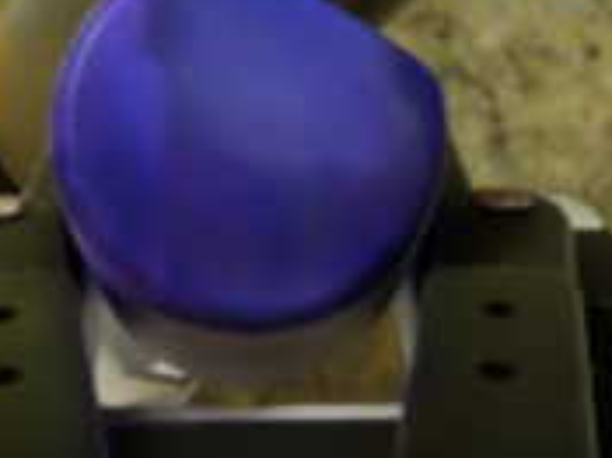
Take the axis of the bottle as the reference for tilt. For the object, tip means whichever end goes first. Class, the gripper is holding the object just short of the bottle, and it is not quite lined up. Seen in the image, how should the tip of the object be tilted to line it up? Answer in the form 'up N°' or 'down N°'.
up 9.3°

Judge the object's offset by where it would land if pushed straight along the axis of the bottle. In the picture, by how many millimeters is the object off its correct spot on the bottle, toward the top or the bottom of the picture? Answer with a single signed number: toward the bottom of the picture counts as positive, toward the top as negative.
-3 mm

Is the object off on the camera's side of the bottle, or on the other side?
the other side

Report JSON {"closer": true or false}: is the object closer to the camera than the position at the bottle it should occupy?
{"closer": false}

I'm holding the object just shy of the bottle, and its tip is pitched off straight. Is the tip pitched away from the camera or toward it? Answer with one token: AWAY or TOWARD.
AWAY

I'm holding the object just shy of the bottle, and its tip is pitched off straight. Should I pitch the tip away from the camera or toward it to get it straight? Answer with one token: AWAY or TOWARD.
TOWARD
